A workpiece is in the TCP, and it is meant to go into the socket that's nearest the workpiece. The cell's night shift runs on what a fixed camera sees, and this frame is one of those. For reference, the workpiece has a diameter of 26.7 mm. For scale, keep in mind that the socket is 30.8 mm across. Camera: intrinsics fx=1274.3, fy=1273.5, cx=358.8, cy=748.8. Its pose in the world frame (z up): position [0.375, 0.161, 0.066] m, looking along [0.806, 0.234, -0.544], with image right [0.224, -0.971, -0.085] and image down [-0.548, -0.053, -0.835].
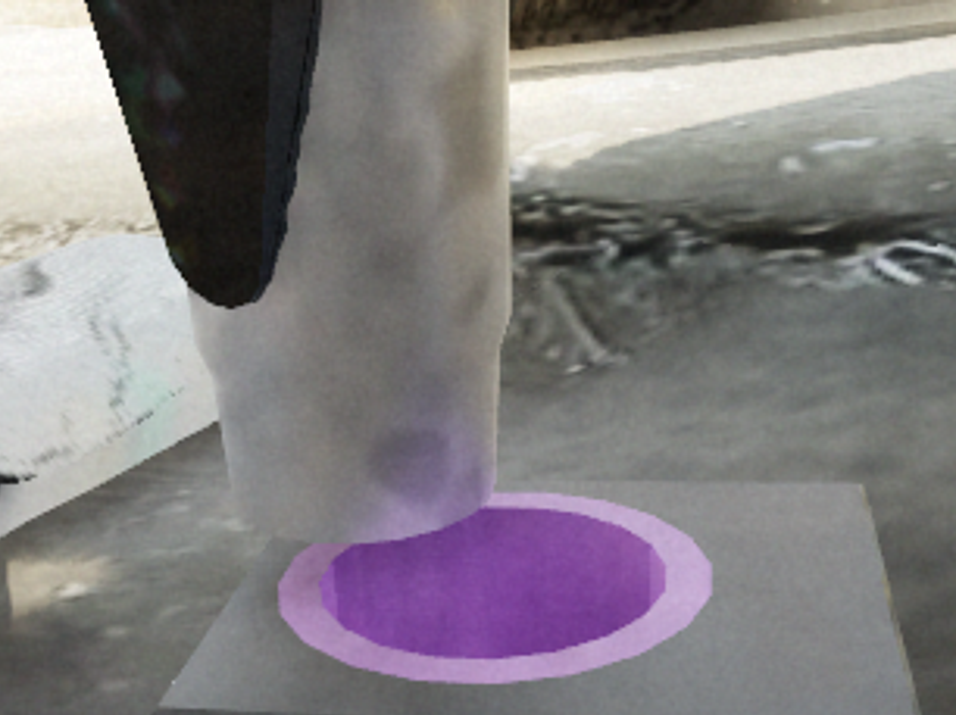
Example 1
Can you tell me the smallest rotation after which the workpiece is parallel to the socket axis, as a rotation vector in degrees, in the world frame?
[-1, 1, 0]
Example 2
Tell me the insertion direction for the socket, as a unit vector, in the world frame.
[0.00, 0.00, -1.00]
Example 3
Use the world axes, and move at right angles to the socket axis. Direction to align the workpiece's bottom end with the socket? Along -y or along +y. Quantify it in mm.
11.9 mm -y
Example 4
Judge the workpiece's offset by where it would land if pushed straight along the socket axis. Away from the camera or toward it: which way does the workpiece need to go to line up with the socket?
toward
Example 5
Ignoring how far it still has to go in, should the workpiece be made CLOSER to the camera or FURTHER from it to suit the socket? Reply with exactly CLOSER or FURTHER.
CLOSER
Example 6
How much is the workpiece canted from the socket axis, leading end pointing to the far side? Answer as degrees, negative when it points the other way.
0.8
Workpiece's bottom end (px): [364, 488]
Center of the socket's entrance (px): [490, 574]
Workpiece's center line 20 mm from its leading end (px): [346, 261]
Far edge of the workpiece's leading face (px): [366, 441]
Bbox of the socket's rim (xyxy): [321, 507, 666, 659]
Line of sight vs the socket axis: 64.4 deg
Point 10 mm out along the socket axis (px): [487, 469]
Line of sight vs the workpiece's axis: 67.7 deg
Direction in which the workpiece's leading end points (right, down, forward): [0.07, 0.83, 0.56]
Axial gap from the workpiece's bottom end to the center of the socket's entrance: 6.8 mm
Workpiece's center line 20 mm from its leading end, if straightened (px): [344, 261]
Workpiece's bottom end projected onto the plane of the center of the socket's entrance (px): [370, 556]
